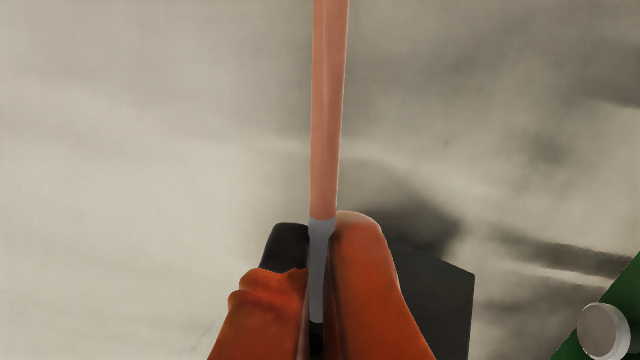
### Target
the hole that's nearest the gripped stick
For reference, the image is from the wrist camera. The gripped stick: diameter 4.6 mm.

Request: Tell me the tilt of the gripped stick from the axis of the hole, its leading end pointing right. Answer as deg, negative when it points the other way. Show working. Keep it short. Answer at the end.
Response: Leading end at (317, 317)
50 mm back along its center line: (328, 62)
If it were straight, that would be at (402, 73)
The difference has a component of 72.9 px left
At about 7.33 px/mm, that's 72.9 / 7.33 = 9.9 mm
Its tail end leans asin(9.9 / 50) = 11° that way, so its leading end points right
So: 11

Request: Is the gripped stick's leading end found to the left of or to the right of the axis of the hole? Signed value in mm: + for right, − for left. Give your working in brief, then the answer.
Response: Leading end at (317, 317), hole at (311, 343)
Gap along the axis ≈ 8.0 mm
Pushed straight in, it lands at (309, 343)
Its miss has a component of 2.1 px left
Scale that way ≈ 4.86 px/mm
Offset = 2.1 / 4.86 = 0.4 mm
So: -0.4

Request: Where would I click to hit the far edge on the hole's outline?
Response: (315, 332)

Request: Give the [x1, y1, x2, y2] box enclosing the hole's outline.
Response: [297, 331, 324, 356]

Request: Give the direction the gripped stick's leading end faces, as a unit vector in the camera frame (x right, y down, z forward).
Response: [-0.03, 0.86, 0.51]
